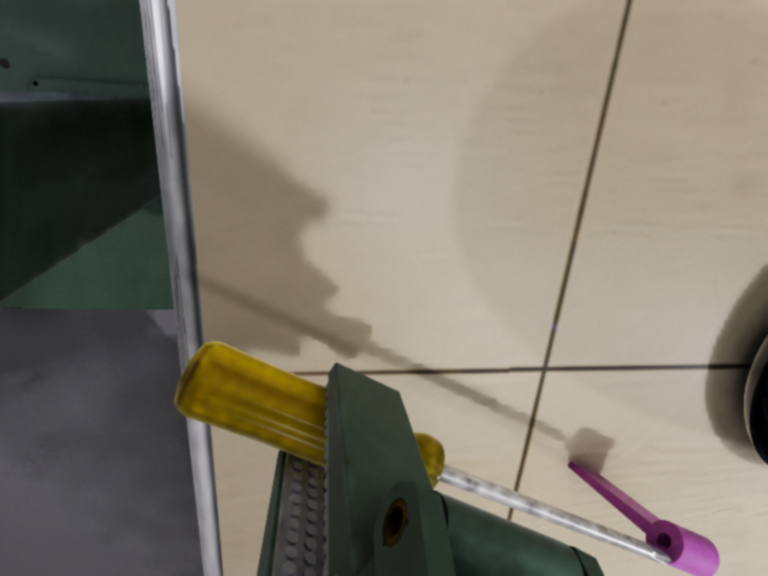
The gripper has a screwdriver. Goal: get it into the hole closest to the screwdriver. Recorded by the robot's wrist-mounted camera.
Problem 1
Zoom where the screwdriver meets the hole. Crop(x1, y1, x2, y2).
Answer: crop(620, 476, 720, 576)
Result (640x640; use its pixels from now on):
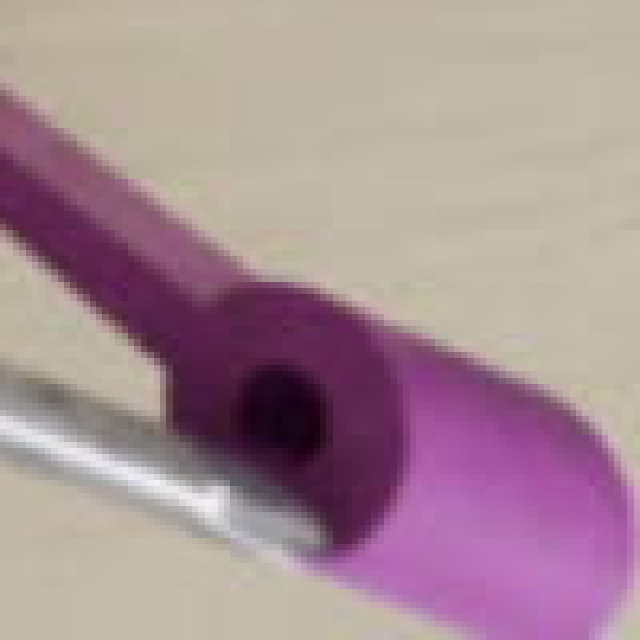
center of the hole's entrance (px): (281, 417)
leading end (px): (322, 543)
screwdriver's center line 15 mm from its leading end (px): (171, 484)

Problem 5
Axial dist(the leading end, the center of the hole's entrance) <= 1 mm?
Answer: yes
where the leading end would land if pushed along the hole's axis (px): (328, 546)

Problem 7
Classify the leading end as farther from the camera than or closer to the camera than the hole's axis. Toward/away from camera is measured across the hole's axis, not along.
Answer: closer

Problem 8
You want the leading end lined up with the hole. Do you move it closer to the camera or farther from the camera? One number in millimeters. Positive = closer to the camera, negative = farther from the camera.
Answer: -5

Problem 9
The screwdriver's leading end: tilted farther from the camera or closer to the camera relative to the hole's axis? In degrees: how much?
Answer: 0°
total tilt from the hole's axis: 0°
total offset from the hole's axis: 8 mm
